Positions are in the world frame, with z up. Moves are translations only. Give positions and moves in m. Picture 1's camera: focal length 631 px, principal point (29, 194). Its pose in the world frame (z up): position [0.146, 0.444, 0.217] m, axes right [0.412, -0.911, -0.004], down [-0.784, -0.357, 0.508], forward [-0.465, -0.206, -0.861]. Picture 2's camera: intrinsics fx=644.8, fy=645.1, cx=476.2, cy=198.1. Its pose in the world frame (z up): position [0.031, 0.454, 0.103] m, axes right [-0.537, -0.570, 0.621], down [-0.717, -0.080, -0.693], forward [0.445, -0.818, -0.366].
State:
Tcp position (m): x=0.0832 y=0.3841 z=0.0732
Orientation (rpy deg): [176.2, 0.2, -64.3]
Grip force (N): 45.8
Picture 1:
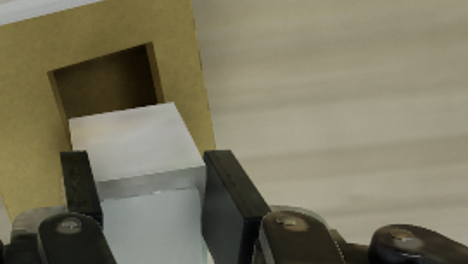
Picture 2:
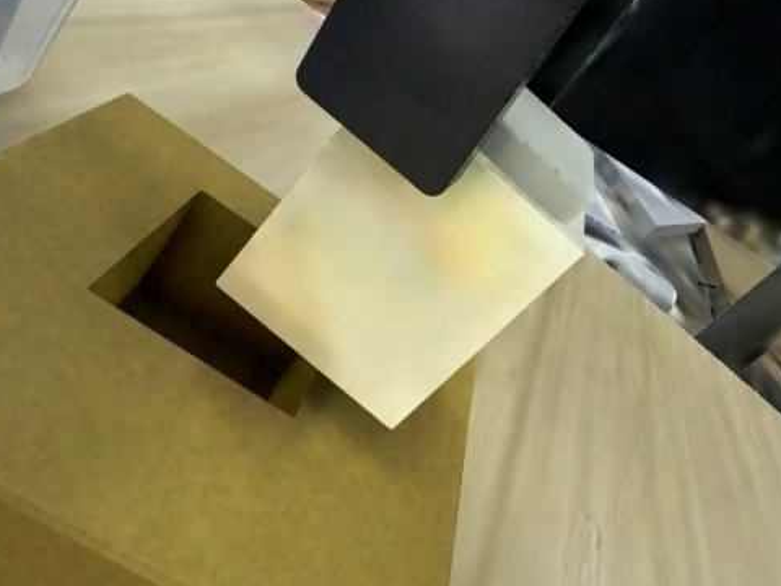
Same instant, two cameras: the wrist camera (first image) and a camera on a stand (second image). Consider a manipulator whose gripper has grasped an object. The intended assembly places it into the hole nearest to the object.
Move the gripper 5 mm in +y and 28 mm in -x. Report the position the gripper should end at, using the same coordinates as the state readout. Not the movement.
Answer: x=0.0552 y=0.3891 z=0.0732
